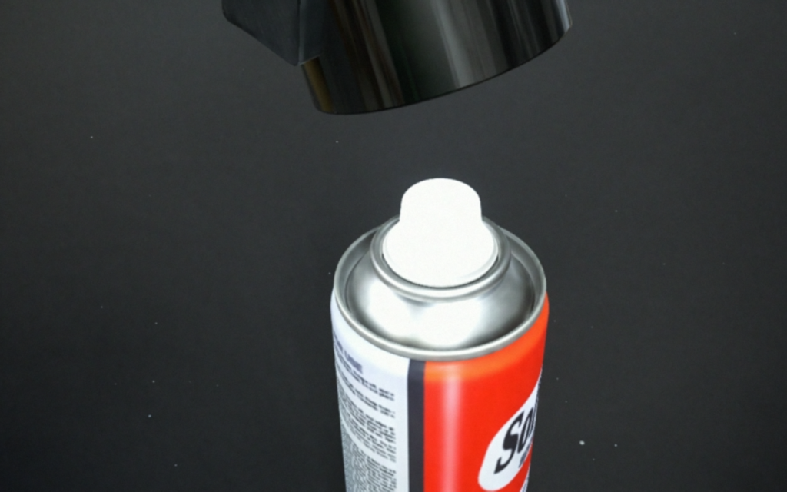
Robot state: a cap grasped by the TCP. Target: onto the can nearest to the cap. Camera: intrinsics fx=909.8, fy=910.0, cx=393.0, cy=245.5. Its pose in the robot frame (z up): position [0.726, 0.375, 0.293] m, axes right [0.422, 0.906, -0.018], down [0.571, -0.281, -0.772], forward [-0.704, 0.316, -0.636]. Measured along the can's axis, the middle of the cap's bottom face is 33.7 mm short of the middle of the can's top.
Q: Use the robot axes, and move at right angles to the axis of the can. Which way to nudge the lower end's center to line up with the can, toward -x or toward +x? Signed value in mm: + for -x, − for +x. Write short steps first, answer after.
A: Move to the right ≈ 0.9 mm, along [0.47, 0.88, 0.00]
Move away from the viewer ≈ -0.3 mm, along [-0.88, 0.47, 0.00]
x: 0.9 × 0.47 + -0.3 × -0.88 = 0.7 mm
Final answer: -0.7
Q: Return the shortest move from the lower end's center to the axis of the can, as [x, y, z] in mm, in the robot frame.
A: [0.7, 0.6, 0.0]
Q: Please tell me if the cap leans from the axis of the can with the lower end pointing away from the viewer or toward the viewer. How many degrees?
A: Toward, 14°
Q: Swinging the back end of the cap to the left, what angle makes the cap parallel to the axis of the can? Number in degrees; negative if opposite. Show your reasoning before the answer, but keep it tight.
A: Lower end at (439, 60)
10 mm back along its center line: (424, 12)
If it were straight, that would be at (440, 13)
The difference has a component of 15.8 px to the left
At about 5.2 px/mm, that's 15.8 / 5.2 = 3.0 mm
Its back end leans asin(3.0 / 10) = 17° that way, so its lower end points to the right
Final answer: -17
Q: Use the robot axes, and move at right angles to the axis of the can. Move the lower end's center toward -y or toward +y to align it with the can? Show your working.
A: Move to the right ≈ 0.9 mm, along [0.47, 0.88, 0.00]
Move away from the viewer ≈ -0.3 mm, along [-0.88, 0.47, 0.00]
y: 0.9 × 0.88 + -0.3 × 0.47 = 0.7 mm
Final answer: +y
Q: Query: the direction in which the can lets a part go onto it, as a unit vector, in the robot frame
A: [0.00, 0.00, -1.00]
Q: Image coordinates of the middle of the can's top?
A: (441, 199)
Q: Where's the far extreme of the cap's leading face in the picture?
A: (448, 29)
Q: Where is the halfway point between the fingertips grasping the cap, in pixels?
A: (378, 2)
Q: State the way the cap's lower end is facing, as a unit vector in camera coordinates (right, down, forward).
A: [0.31, 0.87, 0.39]
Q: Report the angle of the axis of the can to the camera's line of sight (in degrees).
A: 53°
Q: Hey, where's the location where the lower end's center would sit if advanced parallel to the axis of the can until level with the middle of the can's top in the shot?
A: (437, 198)
